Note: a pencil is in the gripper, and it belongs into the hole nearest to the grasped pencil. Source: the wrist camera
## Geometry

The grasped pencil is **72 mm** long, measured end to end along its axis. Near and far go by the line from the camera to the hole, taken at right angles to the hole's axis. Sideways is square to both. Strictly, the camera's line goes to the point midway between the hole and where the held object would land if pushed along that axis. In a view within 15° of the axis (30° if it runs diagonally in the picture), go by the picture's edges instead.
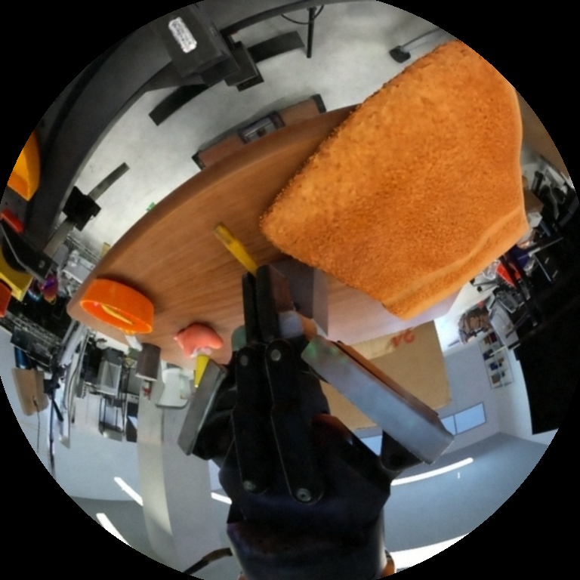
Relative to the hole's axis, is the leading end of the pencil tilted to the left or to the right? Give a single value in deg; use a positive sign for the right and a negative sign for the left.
0
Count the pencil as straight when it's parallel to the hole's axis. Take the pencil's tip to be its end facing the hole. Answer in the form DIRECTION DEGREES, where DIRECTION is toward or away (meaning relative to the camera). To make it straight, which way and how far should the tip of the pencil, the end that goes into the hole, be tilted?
away 10
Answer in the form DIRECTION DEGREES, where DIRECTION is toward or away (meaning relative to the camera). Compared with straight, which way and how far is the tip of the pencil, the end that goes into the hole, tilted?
toward 10
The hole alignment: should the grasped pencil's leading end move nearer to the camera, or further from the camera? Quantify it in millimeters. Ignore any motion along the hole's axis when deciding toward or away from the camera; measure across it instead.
Further, 3.0 mm
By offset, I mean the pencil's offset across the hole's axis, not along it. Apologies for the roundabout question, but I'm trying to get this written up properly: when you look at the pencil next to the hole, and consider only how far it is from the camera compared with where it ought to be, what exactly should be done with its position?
Move it farther from the camera
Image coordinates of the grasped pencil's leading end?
(294, 311)
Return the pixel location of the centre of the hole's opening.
(295, 307)
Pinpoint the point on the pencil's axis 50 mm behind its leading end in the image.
(245, 257)
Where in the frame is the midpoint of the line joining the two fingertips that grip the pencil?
(264, 275)
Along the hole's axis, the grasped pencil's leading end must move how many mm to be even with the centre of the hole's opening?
1.4 mm
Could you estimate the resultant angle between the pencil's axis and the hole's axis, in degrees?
10°
